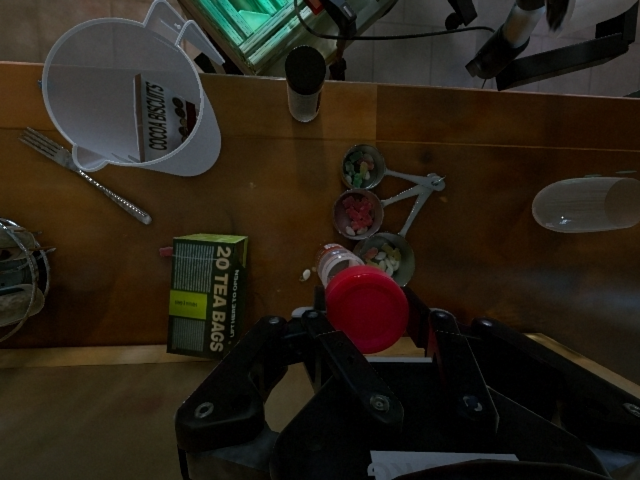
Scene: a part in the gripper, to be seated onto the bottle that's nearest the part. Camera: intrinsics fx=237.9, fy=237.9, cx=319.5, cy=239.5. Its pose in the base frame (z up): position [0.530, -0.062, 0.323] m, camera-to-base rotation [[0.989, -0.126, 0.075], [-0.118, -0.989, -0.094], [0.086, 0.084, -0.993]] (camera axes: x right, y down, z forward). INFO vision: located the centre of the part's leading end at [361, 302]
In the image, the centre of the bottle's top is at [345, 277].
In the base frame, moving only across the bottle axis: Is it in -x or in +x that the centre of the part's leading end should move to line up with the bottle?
+x
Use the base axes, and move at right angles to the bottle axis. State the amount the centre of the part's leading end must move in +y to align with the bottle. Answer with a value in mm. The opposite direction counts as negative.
-7
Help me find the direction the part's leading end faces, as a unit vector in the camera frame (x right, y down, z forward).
[0.00, -0.14, 0.99]
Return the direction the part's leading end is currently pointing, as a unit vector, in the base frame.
[0.09, 0.05, -0.99]
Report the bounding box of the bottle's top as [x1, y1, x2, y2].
[323, 255, 367, 298]
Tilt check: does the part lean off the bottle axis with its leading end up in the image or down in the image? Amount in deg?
up, 3.3°
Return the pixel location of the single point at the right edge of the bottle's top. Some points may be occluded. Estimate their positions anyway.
[367, 276]
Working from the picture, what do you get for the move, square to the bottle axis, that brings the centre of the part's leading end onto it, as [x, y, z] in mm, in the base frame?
[7.0, -6.6, 0.0]
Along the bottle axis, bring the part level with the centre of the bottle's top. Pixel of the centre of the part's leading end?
[338, 272]
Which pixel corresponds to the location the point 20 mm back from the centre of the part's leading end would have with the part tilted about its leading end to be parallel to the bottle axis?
[370, 314]
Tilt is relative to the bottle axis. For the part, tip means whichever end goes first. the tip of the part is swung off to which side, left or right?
right
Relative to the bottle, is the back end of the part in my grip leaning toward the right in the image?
No
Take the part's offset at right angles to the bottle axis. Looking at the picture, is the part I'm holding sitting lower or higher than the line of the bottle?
higher
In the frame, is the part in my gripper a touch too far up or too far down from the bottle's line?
up
